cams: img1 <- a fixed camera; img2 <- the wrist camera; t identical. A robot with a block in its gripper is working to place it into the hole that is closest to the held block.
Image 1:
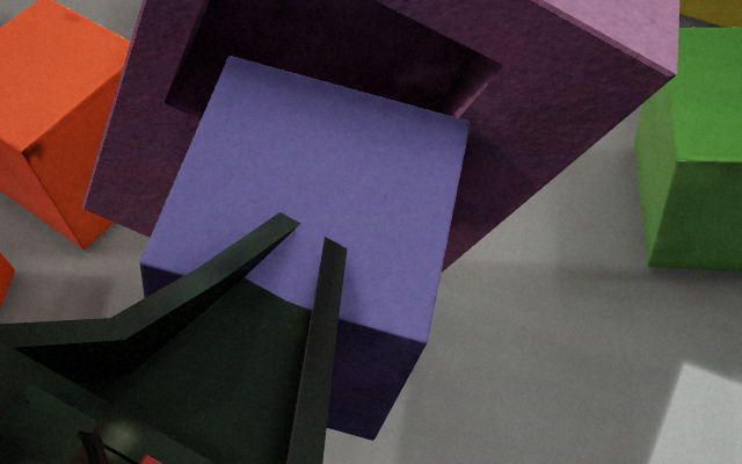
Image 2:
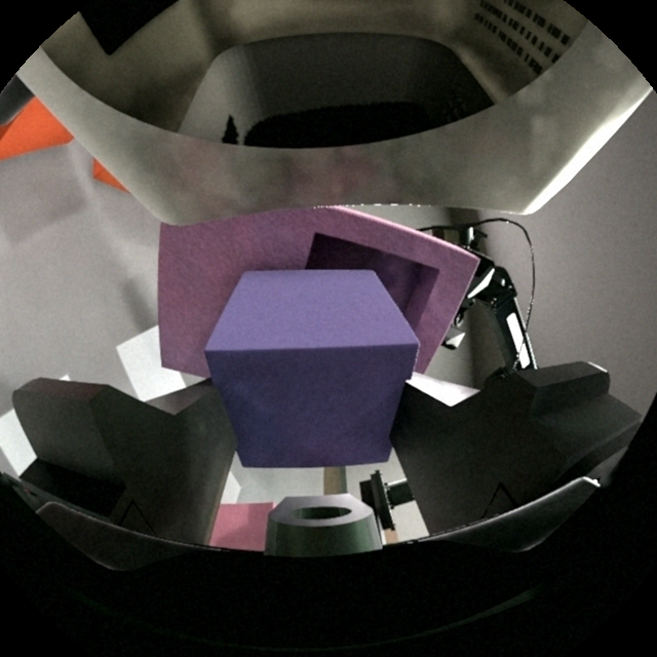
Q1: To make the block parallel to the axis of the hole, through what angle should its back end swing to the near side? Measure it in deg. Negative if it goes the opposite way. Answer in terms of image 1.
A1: 0
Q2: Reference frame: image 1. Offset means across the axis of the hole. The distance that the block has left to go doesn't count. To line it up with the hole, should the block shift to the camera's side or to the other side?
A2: the camera's side
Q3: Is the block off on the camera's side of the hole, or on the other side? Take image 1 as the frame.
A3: the other side
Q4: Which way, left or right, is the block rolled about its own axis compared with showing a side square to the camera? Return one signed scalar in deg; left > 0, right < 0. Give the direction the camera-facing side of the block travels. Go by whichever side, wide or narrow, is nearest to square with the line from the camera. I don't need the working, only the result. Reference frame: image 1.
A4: 3
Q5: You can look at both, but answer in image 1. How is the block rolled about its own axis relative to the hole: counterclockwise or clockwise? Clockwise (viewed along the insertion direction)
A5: counterclockwise
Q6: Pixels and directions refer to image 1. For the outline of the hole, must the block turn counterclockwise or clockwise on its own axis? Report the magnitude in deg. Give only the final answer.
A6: clockwise, 14°
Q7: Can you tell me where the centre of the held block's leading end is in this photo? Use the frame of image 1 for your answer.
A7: (333, 161)
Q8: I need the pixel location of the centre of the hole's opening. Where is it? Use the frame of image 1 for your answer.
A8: (319, 86)
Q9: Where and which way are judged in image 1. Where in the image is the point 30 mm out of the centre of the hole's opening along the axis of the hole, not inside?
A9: (284, 183)
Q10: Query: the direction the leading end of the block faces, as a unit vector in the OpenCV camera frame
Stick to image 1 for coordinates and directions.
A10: [0.22, -0.80, 0.56]
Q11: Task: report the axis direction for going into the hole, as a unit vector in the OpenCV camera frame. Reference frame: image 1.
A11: [0.22, -0.80, 0.55]
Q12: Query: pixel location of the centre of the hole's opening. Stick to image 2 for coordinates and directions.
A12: (362, 312)
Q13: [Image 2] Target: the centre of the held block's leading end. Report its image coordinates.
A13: (310, 327)
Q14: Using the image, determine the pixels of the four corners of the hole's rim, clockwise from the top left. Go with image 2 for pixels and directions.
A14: (314, 231), (442, 270), (395, 373), (284, 353)
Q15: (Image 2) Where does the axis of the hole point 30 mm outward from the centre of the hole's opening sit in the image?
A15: (375, 346)
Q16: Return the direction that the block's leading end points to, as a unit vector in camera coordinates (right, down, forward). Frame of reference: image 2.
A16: [-0.07, -0.50, 0.86]
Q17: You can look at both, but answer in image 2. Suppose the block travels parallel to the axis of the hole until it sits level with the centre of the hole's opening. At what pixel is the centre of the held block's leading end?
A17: (310, 326)
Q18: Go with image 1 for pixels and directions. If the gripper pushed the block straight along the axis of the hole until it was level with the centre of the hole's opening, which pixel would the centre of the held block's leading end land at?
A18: (334, 158)
